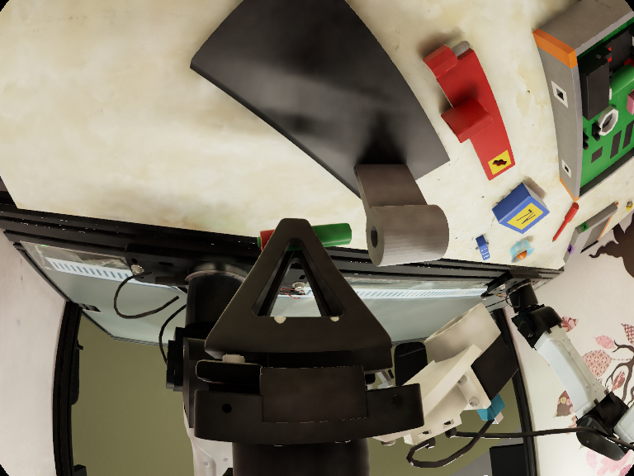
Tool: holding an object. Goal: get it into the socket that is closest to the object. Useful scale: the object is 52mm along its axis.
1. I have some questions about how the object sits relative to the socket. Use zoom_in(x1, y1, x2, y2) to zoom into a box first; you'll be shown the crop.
zoom_in(300, 170, 400, 270)
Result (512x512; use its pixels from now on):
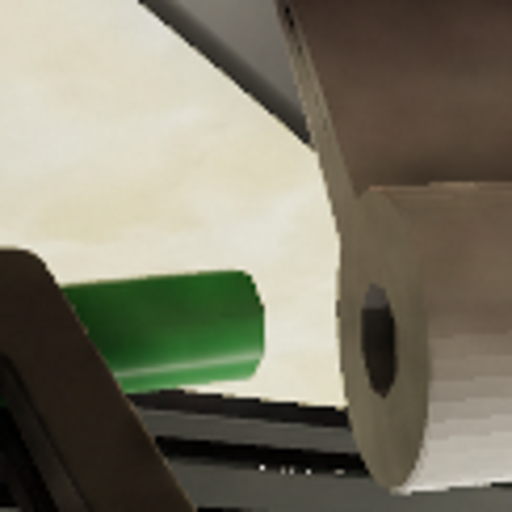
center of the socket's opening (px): [378, 340]
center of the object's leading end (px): [247, 322]
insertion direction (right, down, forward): [0.99, -0.07, 0.10]
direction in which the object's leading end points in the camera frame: [0.97, -0.10, 0.24]
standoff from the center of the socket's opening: 15.7 mm
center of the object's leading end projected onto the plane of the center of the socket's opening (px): [378, 313]
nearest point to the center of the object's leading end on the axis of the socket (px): [248, 350]
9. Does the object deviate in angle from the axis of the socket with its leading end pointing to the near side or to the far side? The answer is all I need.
far side
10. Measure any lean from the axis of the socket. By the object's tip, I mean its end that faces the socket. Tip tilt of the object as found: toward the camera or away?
As found, the tip is tilted 8° away from the camera.
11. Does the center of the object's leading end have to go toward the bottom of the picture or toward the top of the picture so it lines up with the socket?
down
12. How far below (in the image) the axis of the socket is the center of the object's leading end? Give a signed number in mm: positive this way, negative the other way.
-3.1
